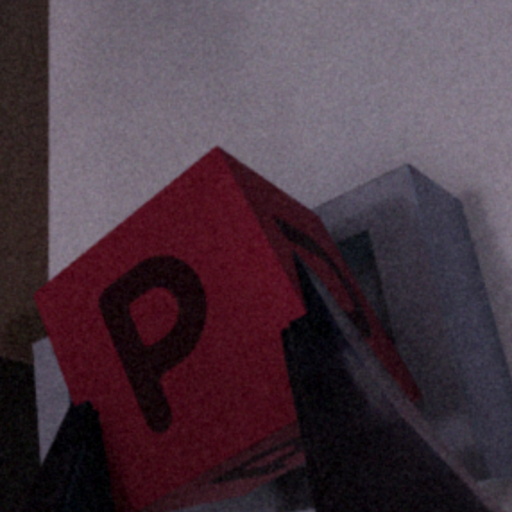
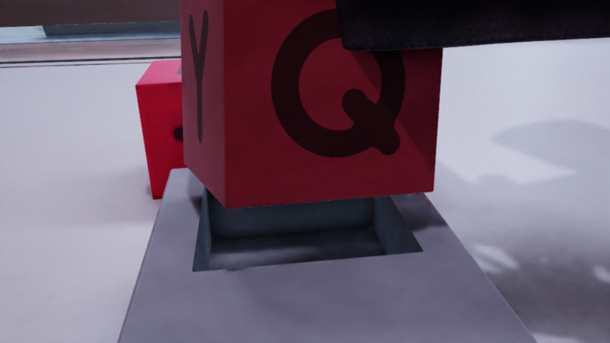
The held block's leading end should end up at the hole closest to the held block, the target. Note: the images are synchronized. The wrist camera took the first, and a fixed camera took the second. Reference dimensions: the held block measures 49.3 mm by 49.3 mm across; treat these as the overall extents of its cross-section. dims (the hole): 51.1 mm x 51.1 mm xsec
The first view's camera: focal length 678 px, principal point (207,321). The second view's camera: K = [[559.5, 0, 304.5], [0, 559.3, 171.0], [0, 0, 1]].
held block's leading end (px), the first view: (280,355)

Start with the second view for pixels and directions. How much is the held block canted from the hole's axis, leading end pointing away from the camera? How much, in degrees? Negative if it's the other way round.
-10

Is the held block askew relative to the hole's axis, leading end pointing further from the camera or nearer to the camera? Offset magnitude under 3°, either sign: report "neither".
nearer
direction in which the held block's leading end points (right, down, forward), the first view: [0.51, 0.12, 0.85]
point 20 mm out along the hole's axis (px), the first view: (251,351)
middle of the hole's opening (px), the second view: (298,211)

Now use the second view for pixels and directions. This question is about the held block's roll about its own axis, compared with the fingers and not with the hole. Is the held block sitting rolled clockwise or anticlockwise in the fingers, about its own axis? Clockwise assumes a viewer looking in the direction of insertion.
anticlockwise

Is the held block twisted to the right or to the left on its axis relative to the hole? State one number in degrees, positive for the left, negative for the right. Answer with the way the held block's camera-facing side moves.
-15

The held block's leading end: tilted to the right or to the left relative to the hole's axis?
left

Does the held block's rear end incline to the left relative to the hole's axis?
no
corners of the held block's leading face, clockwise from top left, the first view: (165,322), (318,214), (424,397), (243,496)
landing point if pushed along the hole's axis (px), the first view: (302,359)
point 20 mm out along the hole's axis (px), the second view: (295,138)

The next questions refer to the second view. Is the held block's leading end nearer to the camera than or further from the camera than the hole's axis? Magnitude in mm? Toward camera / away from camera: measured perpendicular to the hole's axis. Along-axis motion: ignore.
further, 0.7 mm
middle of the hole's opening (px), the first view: (299,360)
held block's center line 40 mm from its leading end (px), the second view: (299,15)
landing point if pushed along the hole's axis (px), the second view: (298,210)
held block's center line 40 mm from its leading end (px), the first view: (193,339)
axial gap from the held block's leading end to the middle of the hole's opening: 9.3 mm
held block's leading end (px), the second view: (297,177)

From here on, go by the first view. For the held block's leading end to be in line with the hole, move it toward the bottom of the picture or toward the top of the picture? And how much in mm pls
down, 0.2 mm

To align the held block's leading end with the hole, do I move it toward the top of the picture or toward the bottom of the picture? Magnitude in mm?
down, 0.2 mm
